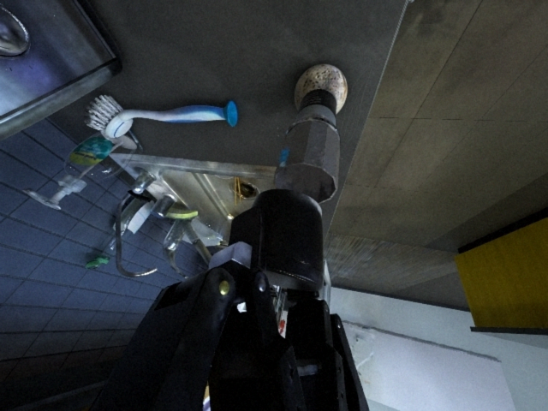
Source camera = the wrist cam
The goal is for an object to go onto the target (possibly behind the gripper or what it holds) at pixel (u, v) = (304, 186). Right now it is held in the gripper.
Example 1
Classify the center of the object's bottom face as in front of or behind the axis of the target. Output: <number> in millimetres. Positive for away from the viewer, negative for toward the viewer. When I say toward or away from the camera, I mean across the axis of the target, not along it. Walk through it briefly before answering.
Leading end at (287, 208), target at (304, 186)
Gap along the axis ≈ 18.2 mm
Pushed straight on, it lands at (291, 189)
Its miss has a component of 5.0 px away from the viewer
Scale that way ≈ 0.79 px/mm
Offset = 5.0 / 0.79 = 6.3 mm
Answer: +6.3
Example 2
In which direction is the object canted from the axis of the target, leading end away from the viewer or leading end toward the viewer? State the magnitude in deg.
toward, 1 degree
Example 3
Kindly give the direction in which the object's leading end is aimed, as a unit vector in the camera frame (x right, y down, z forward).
[0.22, -0.84, 0.50]
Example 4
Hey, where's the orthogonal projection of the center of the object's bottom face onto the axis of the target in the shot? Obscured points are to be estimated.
(300, 206)
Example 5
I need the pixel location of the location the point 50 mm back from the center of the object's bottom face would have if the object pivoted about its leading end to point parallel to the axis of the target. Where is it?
(272, 276)
